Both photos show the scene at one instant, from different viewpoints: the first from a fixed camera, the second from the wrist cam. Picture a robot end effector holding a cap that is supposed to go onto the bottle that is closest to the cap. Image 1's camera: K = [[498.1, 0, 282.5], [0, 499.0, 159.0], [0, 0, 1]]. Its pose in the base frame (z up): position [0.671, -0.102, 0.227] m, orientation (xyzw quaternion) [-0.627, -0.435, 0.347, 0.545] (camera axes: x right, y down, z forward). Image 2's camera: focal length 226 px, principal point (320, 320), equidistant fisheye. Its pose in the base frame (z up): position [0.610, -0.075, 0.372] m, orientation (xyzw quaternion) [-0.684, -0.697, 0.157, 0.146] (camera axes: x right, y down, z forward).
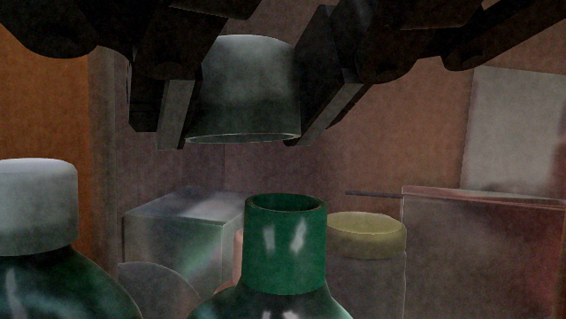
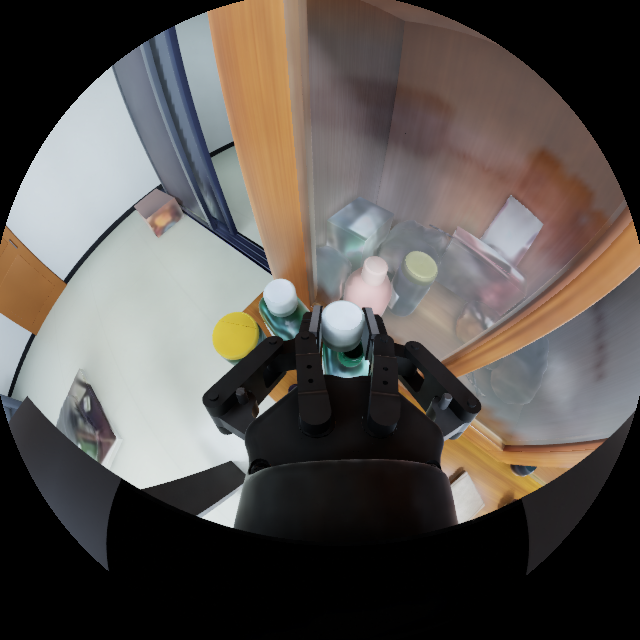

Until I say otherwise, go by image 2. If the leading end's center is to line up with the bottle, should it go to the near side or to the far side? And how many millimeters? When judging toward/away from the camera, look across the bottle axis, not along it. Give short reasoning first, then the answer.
Image 2: leading end at (341, 334), bottle at (353, 348)
Image 1: leading end at (242, 138), bottle at (286, 202)
Let g be the gap along the axis, d the offset away from image 2's camera, and s the offset to the right in image 2
s ≈ -12.1 mm
In image 2 it looks 6.1 mm out along the axis: 0.33 g + 0.94 d + 0.09 s = 6.1
In image 1 it looks 16.1 mm out along the axis: 0.97 g + 0.25 d + 0.03 s = 16.1
Solving: g = 16.5 mm, d = 1.9 mm
Final answer: near side, 1.9 mm
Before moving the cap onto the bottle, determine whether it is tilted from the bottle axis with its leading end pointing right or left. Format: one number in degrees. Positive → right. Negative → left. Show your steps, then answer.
Leading end at (341, 334)
20 mm back along its center line: (343, 318)
If it were straight, that would be at (343, 324)
The difference has a component of 1.8 px left
At about 1.45 px/mm, that's 1.8 / 1.45 = 1.2 mm
Its back end leans asin(1.2 / 20) = 3° that way, so its leading end points right
Final answer: 3
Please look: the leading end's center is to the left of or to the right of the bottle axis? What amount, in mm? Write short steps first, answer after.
Leading end at (341, 334), bottle at (353, 348)
Gap along the axis ≈ 16.5 mm
Pushed straight on, it lands at (339, 341)
Its miss has a component of 14.5 px left
Scale that way ≈ 1.2 px/mm
Offset = 14.5 / 1.2 = 12.1 mm
Final answer: left, 12.1 mm
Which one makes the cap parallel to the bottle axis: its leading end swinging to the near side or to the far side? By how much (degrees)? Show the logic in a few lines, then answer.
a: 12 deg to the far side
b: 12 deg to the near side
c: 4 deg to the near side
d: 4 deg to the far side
If it were straight, the cap would be seen about 22° from end-on
It's seen about 34° from end-on
Its back end leans 34 - 22 = 12° to the far side, so its leading end points to the near side
Final answer: a
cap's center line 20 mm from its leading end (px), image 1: (239, 63)
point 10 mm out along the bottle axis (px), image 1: (287, 165)
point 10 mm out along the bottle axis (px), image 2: (354, 344)
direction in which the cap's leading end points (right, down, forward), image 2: [0.00, 0.60, 0.80]
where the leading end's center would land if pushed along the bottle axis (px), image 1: (240, 199)
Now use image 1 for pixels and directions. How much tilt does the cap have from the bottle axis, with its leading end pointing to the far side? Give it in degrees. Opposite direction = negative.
-12
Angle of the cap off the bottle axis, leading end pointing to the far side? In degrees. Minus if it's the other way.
-12
